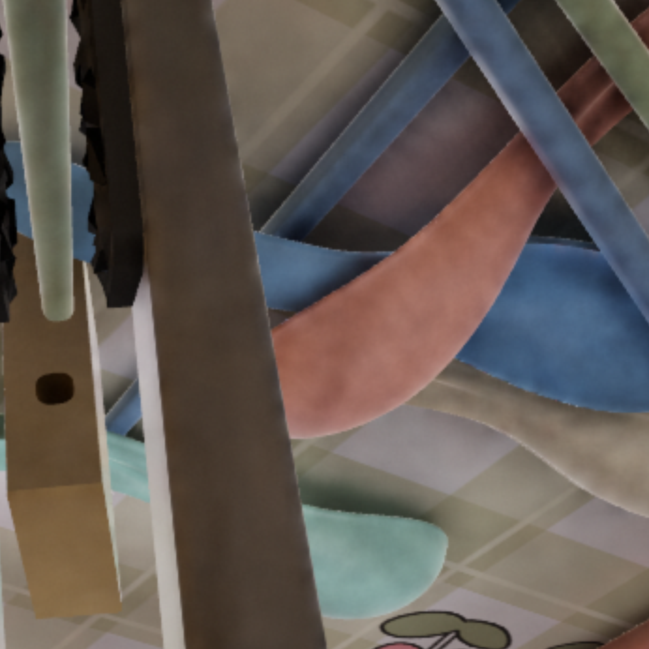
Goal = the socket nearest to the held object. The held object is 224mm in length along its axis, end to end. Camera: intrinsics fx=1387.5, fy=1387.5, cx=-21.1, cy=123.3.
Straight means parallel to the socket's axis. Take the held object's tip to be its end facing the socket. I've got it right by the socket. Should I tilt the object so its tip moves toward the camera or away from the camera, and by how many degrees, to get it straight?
Tip toward the camera, 21°

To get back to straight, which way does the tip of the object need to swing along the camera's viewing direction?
Toward the camera

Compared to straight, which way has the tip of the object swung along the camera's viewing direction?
Away from the camera

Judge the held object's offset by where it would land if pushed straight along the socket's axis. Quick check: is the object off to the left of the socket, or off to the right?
It's off to the right.

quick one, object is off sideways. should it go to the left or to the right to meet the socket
to the left

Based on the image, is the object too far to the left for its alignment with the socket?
No

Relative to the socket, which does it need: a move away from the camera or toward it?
toward

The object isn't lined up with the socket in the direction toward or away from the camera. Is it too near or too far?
Too far

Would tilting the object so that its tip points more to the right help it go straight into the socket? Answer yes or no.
yes

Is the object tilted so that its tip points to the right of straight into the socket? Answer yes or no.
no
